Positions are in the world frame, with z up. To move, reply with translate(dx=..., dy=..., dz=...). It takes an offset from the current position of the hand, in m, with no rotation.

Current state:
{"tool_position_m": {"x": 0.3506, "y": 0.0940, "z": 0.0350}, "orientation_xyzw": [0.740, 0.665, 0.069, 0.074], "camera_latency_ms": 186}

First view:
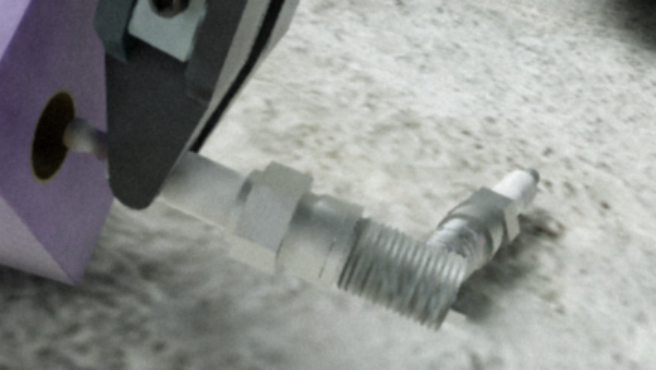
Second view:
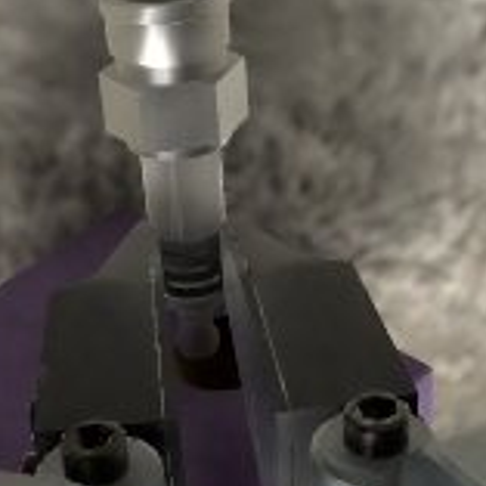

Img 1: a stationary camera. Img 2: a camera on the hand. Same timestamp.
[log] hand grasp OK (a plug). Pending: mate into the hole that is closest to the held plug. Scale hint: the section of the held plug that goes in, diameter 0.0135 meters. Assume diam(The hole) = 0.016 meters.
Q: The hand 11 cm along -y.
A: translate(dx=0.0000, dy=-0.1100, dz=0.0000)
